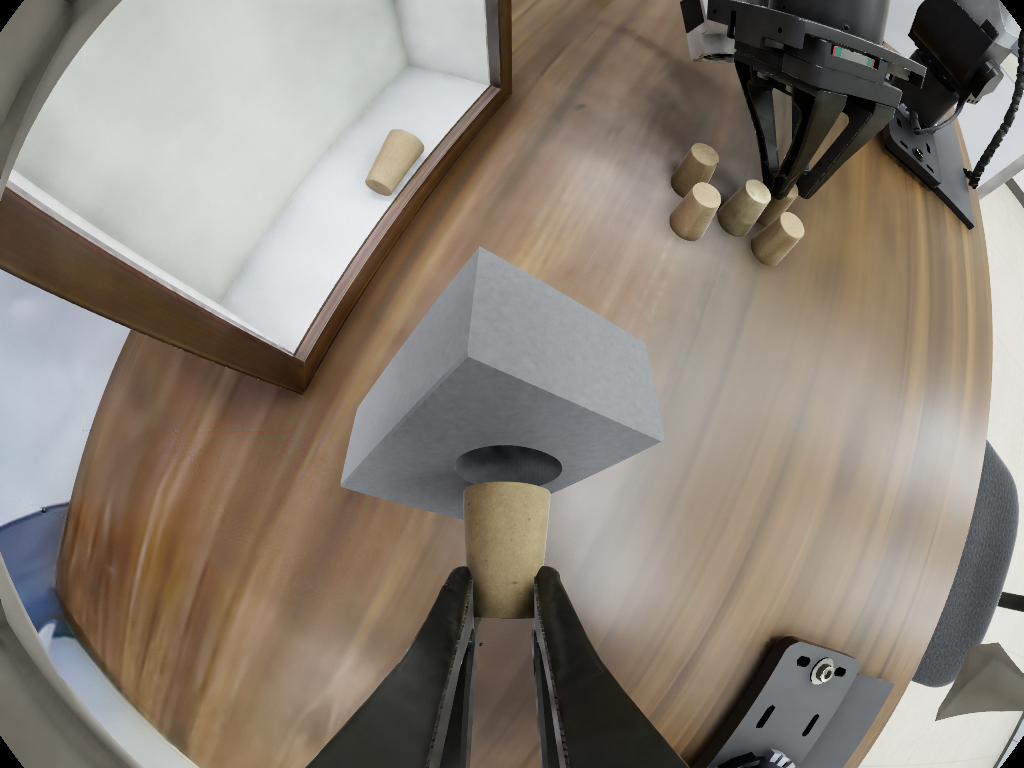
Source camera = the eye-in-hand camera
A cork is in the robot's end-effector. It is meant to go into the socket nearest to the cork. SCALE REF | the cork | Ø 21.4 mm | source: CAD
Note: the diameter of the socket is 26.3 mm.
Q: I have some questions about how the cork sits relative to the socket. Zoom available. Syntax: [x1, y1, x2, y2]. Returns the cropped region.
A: [360, 400, 660, 700]
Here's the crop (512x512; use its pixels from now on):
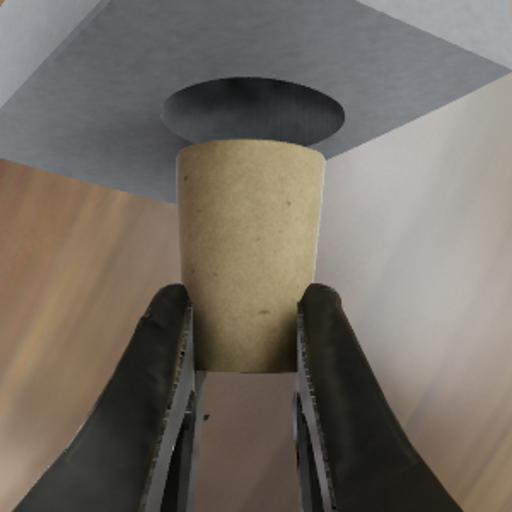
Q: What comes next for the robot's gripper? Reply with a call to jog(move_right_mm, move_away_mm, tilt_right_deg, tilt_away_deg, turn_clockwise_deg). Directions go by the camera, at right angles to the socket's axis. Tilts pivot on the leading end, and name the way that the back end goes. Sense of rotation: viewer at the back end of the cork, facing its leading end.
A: jog(0.2, -3.1, 0, -6, 0)
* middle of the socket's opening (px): [252, 119]
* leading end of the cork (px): [250, 158]
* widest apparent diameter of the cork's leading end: 148 px
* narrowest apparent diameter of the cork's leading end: 38 px
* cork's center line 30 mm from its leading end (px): [245, 368]
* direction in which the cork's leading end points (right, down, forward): [0.02, -0.87, 0.49]
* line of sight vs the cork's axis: 75.2 degrees
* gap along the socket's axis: 4.9 mm
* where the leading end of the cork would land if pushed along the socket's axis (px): [251, 127]
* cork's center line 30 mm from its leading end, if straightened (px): [244, 367]
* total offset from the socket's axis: 3.1 mm
